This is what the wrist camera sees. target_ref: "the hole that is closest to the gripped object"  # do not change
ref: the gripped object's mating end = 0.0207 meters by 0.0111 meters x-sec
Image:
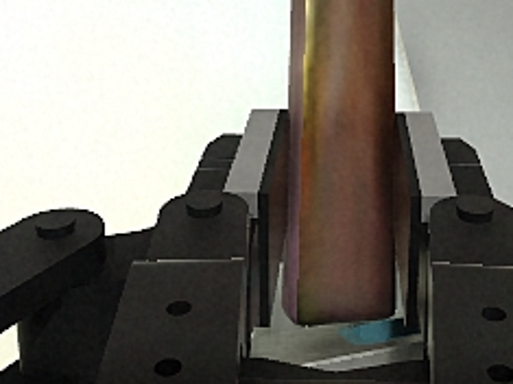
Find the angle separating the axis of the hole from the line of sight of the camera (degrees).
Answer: 75 deg
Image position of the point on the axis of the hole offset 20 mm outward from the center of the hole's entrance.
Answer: (400, 216)
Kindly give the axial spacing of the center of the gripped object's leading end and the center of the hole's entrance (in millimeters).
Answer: 2.3 mm
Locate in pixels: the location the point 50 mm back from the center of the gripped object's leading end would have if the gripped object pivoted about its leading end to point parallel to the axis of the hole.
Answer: (314, 53)
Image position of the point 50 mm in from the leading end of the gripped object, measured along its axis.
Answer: (342, 51)
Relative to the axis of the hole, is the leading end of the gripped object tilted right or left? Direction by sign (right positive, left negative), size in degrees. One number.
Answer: -6
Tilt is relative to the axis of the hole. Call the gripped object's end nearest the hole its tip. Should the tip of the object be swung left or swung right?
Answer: It should be swung right.
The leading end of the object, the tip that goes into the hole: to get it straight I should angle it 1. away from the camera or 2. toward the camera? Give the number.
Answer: 2
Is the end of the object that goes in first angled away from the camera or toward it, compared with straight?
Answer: away
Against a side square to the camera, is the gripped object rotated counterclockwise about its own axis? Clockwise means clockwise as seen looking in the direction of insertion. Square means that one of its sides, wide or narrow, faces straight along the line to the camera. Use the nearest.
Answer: yes
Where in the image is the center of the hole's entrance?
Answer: (410, 325)
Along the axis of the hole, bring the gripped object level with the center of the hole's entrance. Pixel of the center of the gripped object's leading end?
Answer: (340, 331)
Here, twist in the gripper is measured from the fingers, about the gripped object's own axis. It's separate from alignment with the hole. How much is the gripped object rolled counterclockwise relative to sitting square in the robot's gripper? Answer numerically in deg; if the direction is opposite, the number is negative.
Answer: 20
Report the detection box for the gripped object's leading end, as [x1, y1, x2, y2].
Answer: [280, 307, 398, 331]
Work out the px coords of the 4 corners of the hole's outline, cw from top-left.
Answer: (346, 327), (450, 308), (476, 322), (366, 342)
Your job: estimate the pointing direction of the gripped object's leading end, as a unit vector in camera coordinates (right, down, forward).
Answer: [-0.01, 1.00, -0.07]
